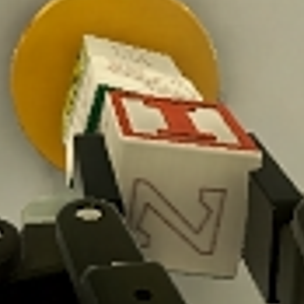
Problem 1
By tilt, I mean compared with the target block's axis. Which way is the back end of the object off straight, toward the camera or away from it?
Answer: Away from the camera, by 3°.
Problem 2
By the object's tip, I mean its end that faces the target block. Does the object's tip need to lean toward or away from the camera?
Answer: It needs to lean away from the camera.
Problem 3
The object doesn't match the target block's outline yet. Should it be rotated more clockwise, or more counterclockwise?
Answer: It should be rotated more clockwise.
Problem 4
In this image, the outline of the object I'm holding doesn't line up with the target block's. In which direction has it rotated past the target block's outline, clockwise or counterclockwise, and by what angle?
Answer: Counterclockwise, 7°.
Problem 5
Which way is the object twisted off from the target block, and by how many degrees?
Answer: Counterclockwise, 7°
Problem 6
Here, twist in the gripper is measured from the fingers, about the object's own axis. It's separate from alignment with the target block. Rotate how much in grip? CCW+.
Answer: +8°
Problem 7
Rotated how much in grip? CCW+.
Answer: -8°
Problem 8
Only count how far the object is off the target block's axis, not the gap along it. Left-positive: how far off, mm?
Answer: -4 mm
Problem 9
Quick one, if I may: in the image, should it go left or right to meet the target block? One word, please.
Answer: left
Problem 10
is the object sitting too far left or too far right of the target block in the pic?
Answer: too far right
